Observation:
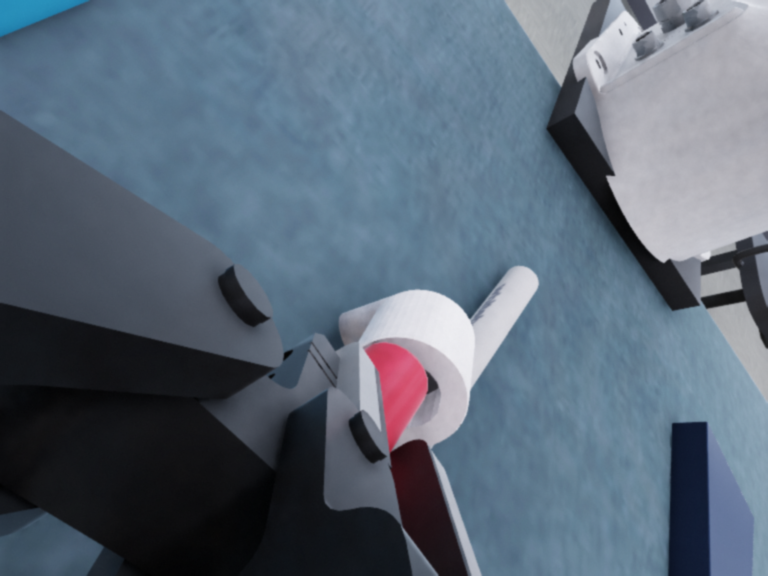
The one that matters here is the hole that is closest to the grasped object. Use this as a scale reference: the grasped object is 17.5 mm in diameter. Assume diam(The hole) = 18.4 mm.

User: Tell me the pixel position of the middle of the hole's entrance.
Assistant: (402, 395)
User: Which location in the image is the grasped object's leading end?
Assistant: (394, 373)
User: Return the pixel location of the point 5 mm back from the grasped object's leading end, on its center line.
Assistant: (384, 385)
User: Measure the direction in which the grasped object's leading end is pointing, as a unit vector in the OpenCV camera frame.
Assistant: [0.44, -0.40, 0.80]
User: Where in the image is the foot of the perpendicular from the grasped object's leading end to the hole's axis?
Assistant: (400, 402)
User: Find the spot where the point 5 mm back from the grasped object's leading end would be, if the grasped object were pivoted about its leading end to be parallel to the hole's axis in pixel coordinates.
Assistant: (389, 385)
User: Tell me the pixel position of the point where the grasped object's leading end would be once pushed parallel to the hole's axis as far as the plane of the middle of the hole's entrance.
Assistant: (396, 367)
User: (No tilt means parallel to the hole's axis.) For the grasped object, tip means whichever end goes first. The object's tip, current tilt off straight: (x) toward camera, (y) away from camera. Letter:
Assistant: x
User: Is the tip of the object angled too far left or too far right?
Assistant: Too far right
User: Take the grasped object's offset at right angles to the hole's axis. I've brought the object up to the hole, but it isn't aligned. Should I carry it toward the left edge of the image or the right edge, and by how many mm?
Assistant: The right edge, 3.6 mm
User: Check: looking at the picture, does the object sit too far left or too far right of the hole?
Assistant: Too far left
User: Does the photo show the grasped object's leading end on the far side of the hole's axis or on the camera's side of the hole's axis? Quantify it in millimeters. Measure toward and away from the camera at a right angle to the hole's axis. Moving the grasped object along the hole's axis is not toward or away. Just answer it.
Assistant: 6.7 mm to the camera's side
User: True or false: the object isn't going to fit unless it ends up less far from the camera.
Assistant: False
